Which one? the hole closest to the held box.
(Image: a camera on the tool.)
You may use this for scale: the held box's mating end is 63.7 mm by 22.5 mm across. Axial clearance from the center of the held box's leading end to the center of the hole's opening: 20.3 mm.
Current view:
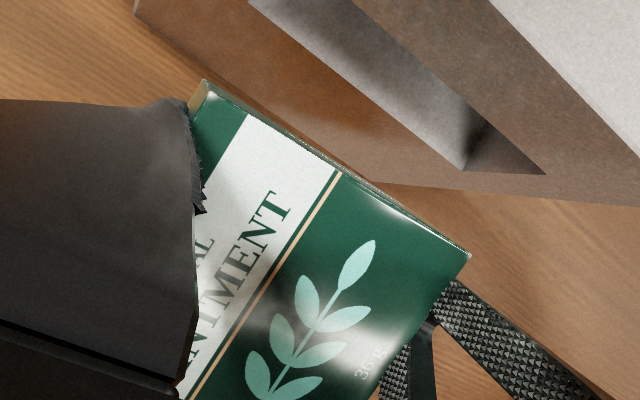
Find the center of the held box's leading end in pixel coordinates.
[343, 165]

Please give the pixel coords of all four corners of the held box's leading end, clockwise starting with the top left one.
[202, 76], [426, 215], [477, 251], [211, 88]

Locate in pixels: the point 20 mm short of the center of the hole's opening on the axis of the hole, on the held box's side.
[355, 170]

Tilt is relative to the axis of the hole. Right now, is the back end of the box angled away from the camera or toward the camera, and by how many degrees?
Away from the camera, 15 degrees

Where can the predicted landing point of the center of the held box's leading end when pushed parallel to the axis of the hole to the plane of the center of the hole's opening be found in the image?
[388, 83]

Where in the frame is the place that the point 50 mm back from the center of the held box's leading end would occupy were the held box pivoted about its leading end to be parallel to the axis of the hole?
[220, 389]

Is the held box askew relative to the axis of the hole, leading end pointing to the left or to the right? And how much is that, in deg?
Right, 4°

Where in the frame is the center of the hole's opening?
[399, 89]

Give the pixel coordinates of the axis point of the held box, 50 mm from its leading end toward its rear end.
[219, 358]

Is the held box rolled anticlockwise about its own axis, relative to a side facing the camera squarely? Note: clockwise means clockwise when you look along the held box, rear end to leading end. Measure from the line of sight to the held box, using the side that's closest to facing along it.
No
